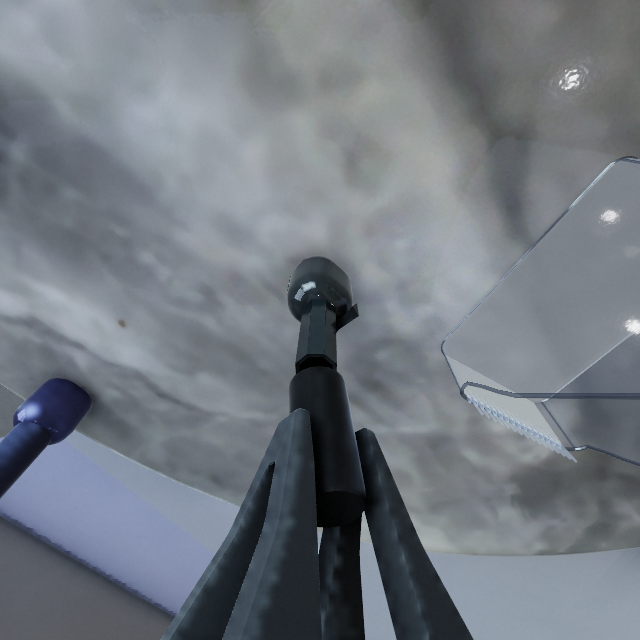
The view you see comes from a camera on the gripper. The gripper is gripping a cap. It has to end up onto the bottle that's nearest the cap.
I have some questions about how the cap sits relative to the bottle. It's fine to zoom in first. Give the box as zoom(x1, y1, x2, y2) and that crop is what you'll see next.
zoom(200, 310, 470, 580)
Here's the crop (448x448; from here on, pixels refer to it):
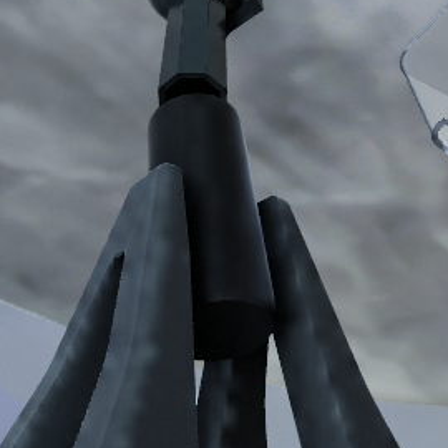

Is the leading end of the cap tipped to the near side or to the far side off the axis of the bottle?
Near side

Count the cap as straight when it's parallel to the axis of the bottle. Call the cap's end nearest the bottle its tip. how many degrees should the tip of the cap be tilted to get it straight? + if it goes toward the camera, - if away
-2°
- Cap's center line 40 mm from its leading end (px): (216, 307)
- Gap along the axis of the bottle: 4 mm
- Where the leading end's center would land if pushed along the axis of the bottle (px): (194, 116)
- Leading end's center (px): (194, 129)
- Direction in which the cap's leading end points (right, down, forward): [-0.10, -0.55, 0.83]
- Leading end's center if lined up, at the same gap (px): (192, 112)
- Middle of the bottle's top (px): (192, 100)

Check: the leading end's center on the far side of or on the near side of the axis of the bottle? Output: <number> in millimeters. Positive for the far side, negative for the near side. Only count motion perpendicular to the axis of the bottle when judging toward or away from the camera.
5

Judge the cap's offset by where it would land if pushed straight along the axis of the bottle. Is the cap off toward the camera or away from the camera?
away from the camera

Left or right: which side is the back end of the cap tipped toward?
Right
